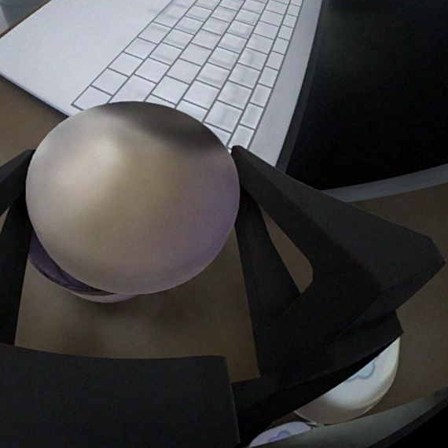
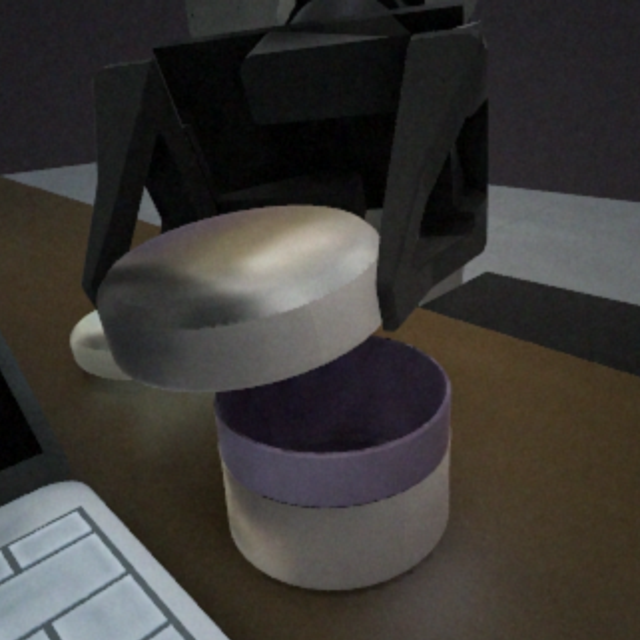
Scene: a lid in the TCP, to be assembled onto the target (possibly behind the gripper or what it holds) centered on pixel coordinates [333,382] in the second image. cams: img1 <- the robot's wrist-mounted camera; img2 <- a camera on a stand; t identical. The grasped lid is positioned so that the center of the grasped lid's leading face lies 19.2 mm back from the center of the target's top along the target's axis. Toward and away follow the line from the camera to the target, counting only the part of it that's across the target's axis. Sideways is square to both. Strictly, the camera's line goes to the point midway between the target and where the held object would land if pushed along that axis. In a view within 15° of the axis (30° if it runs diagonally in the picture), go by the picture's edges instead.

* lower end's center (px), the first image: (132, 197)
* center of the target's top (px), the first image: (89, 216)
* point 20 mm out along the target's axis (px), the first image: (78, 198)
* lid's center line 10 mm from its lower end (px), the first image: (132, 183)
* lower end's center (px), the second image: (256, 314)
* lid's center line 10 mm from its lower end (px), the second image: (247, 278)
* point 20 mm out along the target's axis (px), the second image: (329, 314)
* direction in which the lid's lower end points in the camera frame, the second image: [0.12, 0.83, 0.54]
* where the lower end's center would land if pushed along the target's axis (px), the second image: (264, 378)
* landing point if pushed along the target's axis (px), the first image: (136, 215)
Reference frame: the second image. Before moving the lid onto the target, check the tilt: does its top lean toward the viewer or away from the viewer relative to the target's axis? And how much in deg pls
4° toward
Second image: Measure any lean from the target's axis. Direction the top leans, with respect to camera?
Toward the camera.
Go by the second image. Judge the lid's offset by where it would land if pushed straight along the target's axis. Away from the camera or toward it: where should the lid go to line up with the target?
Toward it
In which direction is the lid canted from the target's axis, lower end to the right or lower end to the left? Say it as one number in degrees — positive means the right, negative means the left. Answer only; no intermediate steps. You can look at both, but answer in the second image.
7
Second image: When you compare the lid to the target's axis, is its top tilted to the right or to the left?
left
